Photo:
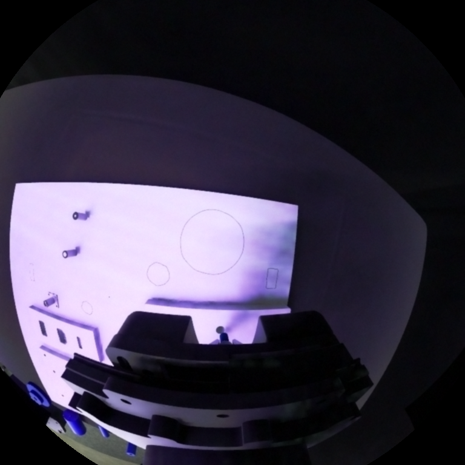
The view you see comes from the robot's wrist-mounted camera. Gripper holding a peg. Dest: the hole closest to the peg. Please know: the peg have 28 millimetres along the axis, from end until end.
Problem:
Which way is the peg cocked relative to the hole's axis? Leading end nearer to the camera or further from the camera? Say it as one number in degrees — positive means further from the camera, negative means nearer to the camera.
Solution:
+4
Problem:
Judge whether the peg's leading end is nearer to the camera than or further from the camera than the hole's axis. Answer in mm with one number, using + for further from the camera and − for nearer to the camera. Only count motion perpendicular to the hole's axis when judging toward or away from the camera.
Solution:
+3.3
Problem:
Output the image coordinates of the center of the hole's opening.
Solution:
(220, 330)
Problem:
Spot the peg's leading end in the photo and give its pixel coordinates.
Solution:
(223, 335)
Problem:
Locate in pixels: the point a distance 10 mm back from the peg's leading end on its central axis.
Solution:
(224, 340)
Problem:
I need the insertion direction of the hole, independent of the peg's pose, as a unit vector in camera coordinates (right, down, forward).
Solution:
[-0.20, 0.00, 0.98]
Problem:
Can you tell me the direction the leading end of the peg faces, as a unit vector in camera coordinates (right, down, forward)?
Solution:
[-0.12, 0.05, 0.99]
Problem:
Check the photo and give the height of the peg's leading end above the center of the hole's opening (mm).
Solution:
7.0
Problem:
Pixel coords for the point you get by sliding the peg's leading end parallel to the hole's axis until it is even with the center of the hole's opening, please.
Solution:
(222, 332)
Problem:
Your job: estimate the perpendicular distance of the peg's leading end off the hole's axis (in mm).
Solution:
3.5
